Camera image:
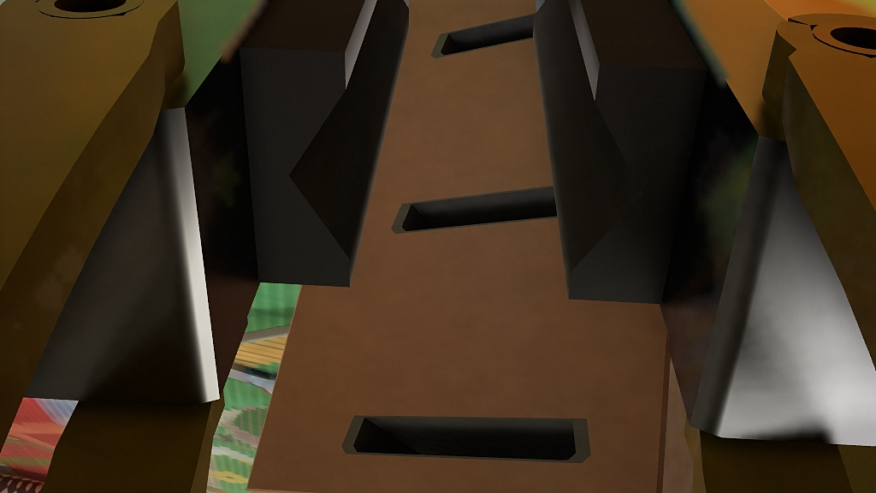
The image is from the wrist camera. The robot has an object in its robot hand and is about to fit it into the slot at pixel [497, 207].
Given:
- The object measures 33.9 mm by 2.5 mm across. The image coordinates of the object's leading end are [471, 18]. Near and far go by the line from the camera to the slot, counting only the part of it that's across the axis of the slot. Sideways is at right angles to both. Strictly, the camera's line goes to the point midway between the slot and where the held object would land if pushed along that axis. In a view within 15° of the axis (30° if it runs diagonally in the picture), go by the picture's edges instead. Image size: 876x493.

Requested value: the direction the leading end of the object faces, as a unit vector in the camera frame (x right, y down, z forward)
[-0.01, 0.64, 0.76]

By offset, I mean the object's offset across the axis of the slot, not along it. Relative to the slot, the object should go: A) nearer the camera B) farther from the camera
A

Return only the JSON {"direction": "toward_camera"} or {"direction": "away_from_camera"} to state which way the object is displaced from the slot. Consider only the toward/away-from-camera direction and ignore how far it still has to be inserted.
{"direction": "away_from_camera"}

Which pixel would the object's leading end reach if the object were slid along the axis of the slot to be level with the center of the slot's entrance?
[539, 122]

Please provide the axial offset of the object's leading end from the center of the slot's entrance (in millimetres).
27.2

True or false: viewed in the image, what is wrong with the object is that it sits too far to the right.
True

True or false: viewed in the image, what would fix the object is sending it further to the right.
False

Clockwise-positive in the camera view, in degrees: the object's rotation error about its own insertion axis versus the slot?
-9.9°

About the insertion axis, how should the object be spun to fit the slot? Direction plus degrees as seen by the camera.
CW 9.9°

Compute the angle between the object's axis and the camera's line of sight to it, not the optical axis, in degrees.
54.4

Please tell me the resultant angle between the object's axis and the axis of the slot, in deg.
29.1
